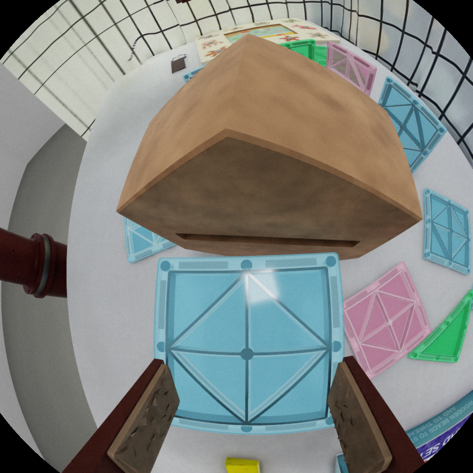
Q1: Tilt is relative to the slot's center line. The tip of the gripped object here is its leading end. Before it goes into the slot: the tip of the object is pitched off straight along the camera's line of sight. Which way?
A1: Away from the lens
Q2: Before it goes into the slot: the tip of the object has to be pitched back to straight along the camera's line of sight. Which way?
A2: Toward the lens
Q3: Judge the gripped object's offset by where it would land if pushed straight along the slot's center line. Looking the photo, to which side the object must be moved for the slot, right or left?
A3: Right
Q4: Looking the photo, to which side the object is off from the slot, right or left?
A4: Left
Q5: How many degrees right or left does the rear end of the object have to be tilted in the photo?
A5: 6° left.
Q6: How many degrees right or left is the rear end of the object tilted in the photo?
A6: 6° right.
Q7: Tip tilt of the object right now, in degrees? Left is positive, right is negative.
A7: +6°
